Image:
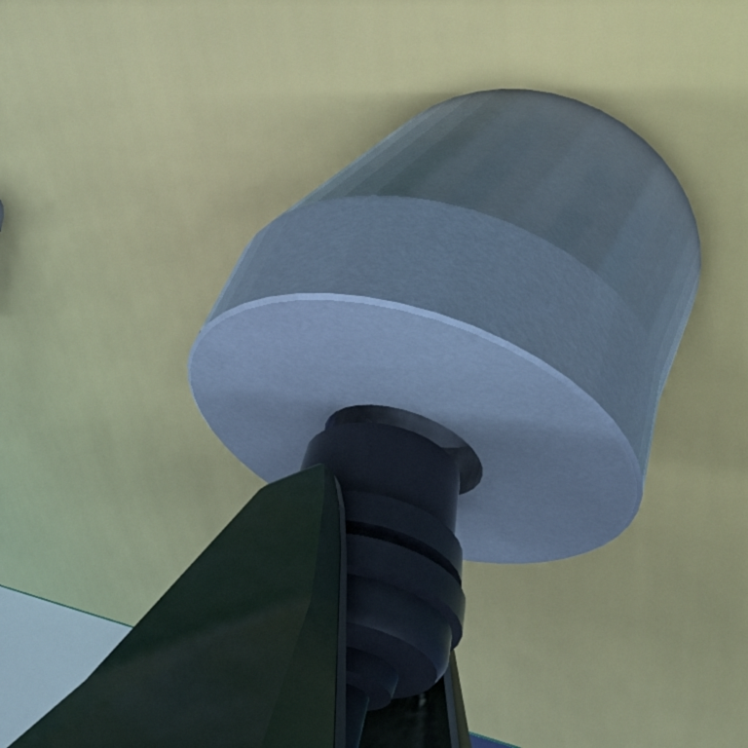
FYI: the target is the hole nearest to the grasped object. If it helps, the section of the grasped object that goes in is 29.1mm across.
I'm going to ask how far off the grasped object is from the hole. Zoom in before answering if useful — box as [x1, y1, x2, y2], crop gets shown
[170, 280, 610, 720]
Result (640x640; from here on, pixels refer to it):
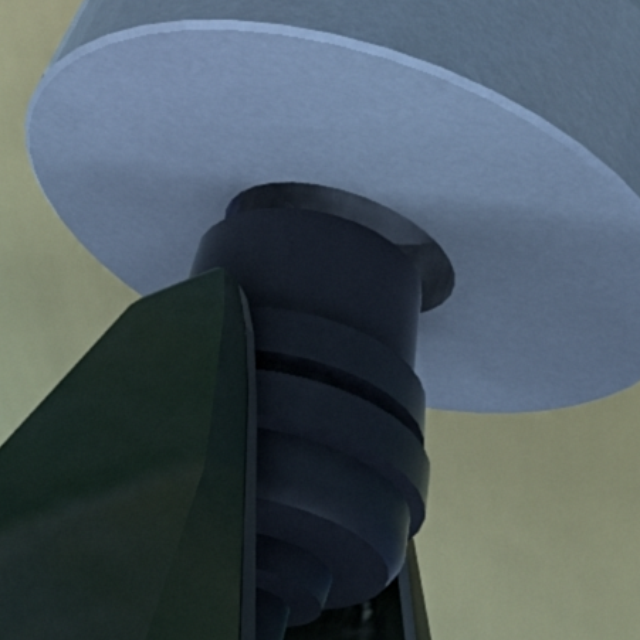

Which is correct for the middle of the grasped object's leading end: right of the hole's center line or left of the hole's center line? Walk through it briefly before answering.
Leading end at [307, 277], hole at [337, 252]
Gap along the axis ≈ 4.8 mm
Pushed straight in, it lands at [318, 245]
Its miss has a component of 20.2 px left
Scale that way ≈ 7.96 px/mm
Offset = 20.2 / 7.96 = 2.5 mm
=> left

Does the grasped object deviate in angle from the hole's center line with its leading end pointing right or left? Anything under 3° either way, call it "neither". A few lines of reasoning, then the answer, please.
Leading end at [307, 277]
30 mm back along its center line: [261, 503]
If it were straight, that would be at [225, 504]
The difference has a component of 33.8 px right
At about 9.07 px/mm, that's 33.8 / 9.07 = 3.7 mm
Its tail end leans asin(3.7 / 30) = 7° that way, so its leading end points left
=> left

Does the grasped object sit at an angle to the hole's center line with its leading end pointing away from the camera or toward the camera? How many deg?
away, 7°

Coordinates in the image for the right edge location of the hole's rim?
[451, 293]

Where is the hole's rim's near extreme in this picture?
[359, 195]

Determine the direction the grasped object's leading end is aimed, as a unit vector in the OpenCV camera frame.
[0.17, -0.76, 0.63]
